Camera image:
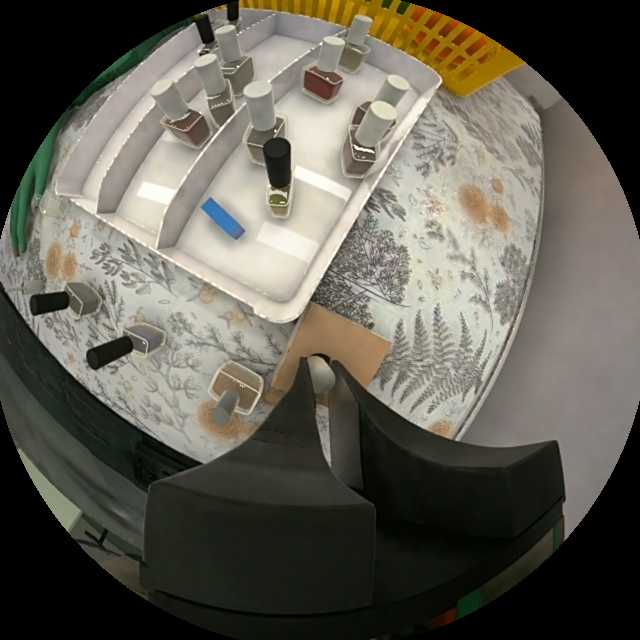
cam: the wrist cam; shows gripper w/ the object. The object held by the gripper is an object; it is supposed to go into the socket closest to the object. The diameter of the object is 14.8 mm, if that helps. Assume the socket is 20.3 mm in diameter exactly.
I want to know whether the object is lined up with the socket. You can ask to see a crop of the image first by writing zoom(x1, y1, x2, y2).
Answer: zoom(260, 310, 360, 410)
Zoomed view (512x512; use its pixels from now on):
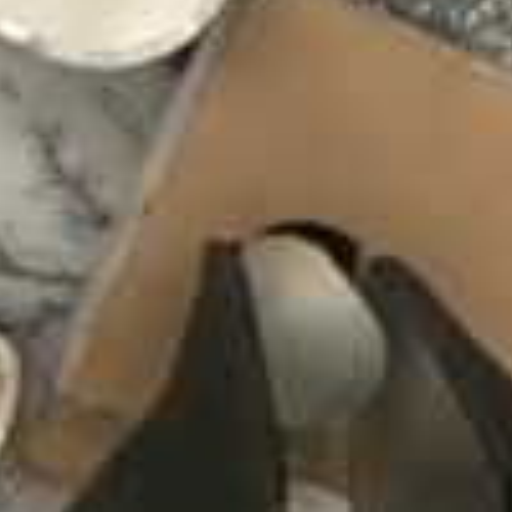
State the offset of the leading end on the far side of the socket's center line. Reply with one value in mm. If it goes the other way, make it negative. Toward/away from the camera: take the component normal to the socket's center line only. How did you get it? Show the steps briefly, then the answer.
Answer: Leading end at (280, 295), socket at (299, 298)
Gap along the axis ≈ 1.3 mm
Pushed straight in, it lands at (279, 292)
Its miss has a component of 12.0 px to the near side
Scale that way ≈ 7.48 px/mm
Offset = 12.0 / 7.48 = 1.6 mm
=> -1.6
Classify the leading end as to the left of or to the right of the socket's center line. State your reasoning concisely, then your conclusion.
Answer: Leading end at (280, 295), socket at (299, 298)
Gap along the axis ≈ 1.3 mm
Pushed straight in, it lands at (279, 292)
Its miss has a component of 17.4 px left
Scale that way ≈ 8.16 px/mm
Offset = 17.4 / 8.16 = 2.1 mm
=> left
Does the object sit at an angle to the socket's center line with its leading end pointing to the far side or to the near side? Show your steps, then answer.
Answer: If it were straight, the object would be seen about 23° from end-on
It's seen about 15° from end-on
Its back end leans 23 - 15 = 8° to the near side, so its leading end points to the far side
=> far side
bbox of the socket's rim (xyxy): [216, 221, 380, 372]
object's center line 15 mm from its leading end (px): (295, 326)
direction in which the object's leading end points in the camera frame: [-0.13, -0.02, 0.99]
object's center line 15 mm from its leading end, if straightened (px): (293, 346)
